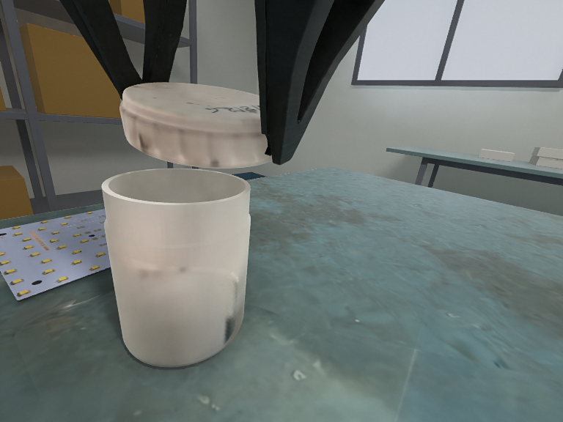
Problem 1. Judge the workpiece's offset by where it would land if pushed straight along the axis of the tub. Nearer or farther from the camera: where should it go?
nearer
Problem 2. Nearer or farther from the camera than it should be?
farther
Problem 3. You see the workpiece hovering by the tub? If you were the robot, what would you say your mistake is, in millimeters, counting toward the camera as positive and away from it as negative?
-9 mm
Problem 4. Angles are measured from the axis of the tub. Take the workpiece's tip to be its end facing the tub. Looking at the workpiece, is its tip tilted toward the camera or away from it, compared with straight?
away
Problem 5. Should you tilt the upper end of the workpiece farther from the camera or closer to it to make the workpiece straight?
farther
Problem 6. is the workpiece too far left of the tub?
no
